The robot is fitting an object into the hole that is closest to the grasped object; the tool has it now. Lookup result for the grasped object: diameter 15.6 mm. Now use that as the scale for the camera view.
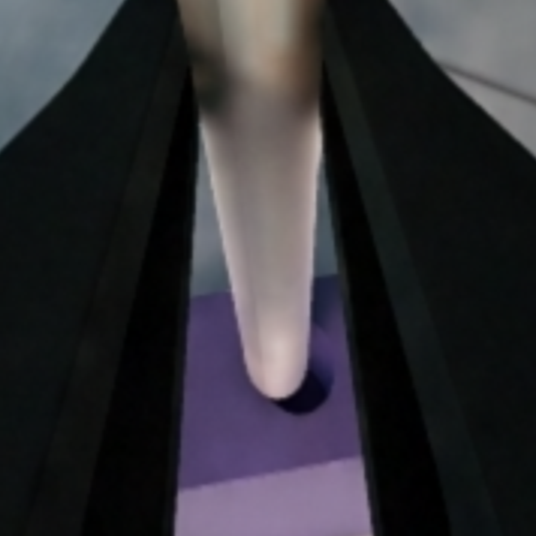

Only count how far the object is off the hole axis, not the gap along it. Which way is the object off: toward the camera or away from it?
Toward the camera, 1.4 mm.
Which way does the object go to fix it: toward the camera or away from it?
Away from the camera, 1.4 mm.
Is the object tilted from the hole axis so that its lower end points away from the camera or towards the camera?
Away
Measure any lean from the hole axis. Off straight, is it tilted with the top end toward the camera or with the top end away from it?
Top toward
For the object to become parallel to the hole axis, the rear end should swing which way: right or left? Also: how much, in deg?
Right, 1°
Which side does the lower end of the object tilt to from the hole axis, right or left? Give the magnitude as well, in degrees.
Right, 1°
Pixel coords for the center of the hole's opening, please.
(296, 362)
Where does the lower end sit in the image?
(276, 355)
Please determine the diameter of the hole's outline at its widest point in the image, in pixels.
101 px
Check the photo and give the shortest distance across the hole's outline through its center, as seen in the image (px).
77 px
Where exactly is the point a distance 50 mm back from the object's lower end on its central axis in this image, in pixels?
(273, 308)
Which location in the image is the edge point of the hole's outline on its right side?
(335, 369)
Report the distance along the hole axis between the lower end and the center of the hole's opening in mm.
5.4 mm
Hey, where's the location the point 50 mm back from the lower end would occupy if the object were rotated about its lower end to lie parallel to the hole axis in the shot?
(281, 240)
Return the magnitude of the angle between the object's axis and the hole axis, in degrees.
14°
